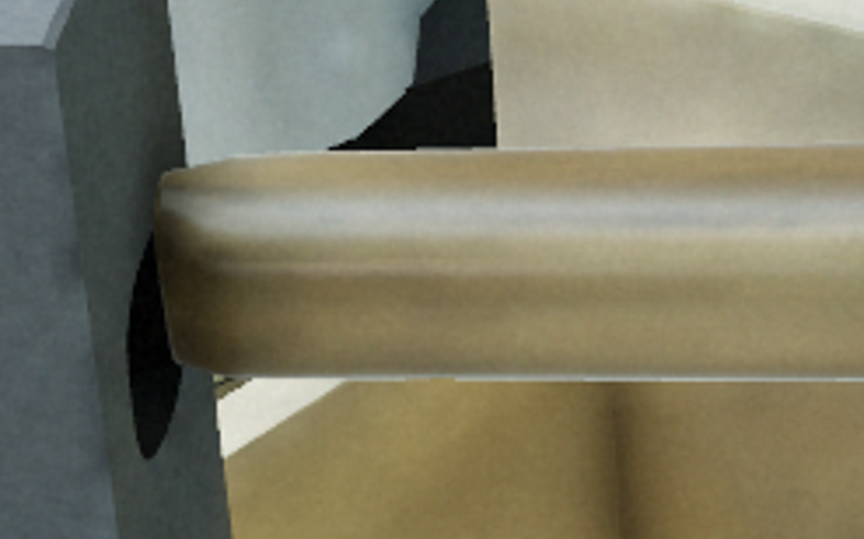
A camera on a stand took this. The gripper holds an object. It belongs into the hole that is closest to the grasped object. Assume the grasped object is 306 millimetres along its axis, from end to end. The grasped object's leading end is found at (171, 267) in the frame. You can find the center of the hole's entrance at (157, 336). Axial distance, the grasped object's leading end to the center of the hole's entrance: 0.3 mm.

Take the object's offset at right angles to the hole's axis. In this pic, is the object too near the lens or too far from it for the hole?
Too far

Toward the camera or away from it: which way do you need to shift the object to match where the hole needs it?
Toward

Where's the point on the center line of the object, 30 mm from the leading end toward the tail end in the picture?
(627, 266)

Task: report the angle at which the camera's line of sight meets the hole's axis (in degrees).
77°

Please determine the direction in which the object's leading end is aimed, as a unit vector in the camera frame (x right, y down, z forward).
[-0.95, 0.04, 0.32]

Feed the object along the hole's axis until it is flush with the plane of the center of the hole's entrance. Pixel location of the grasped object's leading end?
(167, 267)
